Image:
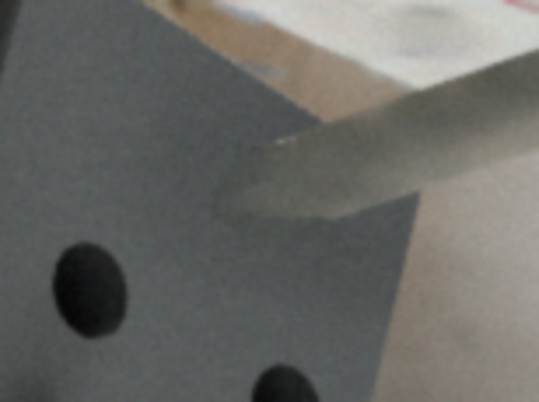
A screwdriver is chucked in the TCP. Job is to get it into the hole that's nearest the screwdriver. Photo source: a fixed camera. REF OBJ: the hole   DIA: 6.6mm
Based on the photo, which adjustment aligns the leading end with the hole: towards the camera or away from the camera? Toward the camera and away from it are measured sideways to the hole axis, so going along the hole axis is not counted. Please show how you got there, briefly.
Leading end at [220, 208], hole at [90, 290]
Gap along the axis ≈ 11.6 mm
Pushed straight in, it lands at [102, 239]
Its miss has a component of 25.1 px away from the camera
Scale that way ≈ 11.02 px/mm
Offset = 25.1 / 11.02 = 2.3 mm
Final answer: Towards
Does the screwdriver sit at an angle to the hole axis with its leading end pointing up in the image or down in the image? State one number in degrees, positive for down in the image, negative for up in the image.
+2
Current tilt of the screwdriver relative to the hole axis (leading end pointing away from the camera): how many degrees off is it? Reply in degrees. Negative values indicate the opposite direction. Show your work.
If it were straight, the screwdriver would be seen about 44° from end-on
It's seen about 41° from end-on
Its back end leans 44 - 41 = 3° towards the camera, so its leading end points away from the camera
Final answer: +3
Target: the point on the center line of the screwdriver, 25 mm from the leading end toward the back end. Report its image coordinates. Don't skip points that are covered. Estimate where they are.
[474, 122]
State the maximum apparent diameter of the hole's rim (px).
98 px
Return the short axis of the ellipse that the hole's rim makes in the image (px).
72 px
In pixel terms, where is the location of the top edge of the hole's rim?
[77, 242]
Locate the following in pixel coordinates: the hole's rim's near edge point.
[54, 300]
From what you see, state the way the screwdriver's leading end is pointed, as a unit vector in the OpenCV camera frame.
[-0.54, 0.21, 0.82]
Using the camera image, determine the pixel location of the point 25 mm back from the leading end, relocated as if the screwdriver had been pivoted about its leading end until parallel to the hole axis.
[497, 134]
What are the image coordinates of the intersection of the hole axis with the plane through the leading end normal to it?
[208, 260]
